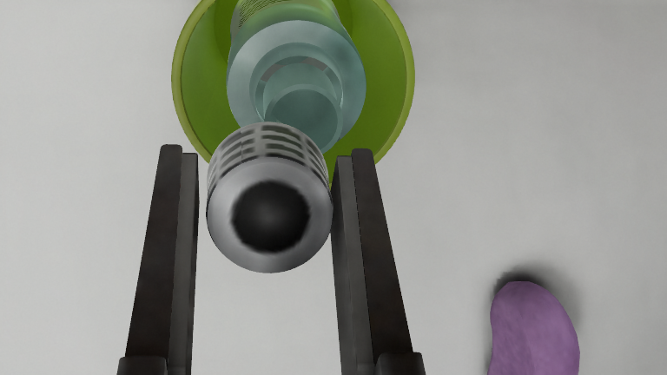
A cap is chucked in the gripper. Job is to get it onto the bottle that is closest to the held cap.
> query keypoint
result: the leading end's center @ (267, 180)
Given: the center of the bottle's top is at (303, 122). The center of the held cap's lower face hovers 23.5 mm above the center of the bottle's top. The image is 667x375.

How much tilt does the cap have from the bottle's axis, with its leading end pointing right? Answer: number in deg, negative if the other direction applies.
-1

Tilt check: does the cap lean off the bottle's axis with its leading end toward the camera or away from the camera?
Away

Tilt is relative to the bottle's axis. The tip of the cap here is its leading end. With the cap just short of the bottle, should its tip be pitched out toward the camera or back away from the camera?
Out toward the camera

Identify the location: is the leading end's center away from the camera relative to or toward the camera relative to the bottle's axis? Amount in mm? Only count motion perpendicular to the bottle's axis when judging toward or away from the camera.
Away, 4.7 mm

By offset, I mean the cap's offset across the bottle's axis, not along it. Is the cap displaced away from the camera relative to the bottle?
Yes

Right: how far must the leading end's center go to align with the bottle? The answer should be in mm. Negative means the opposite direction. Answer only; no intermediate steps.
10.4

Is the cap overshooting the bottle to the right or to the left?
left
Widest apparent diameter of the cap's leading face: 121 px
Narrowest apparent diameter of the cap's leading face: 114 px
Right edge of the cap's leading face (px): (327, 172)
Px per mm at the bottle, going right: 4.0
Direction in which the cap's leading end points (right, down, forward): [-0.10, -0.32, 0.94]
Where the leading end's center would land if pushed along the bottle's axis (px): (265, 144)
